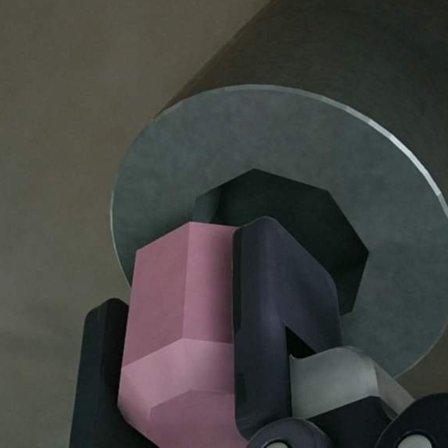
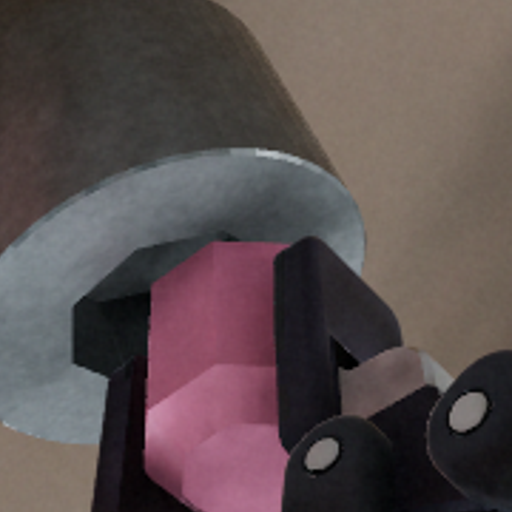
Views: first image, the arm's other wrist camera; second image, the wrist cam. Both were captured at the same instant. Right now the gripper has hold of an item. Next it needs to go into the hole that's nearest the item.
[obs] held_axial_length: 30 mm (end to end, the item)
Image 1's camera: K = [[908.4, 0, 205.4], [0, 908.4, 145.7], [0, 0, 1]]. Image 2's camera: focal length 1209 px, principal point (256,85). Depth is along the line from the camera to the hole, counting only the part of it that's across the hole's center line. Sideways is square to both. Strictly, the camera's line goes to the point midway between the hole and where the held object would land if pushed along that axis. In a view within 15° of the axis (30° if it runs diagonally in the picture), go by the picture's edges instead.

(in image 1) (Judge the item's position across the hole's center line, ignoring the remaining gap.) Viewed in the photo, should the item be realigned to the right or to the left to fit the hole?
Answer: Right
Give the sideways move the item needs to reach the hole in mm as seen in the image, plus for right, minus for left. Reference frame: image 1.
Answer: +7 mm
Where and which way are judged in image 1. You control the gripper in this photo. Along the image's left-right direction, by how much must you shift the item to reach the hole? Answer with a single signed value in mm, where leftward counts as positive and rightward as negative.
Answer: -7 mm
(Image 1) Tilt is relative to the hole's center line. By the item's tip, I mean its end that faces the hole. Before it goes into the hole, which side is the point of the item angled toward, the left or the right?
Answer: It's angled toward the left.
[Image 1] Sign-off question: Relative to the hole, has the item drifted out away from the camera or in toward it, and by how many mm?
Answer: Out away from the camera, 6 mm
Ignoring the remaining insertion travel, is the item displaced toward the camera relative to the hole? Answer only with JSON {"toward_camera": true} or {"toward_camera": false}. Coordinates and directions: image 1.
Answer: {"toward_camera": false}
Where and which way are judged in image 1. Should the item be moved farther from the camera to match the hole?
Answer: No
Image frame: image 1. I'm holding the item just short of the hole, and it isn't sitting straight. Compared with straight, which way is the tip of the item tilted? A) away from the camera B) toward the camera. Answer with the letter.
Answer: B
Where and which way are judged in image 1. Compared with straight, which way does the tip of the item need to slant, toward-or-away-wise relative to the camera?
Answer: Away from the camera
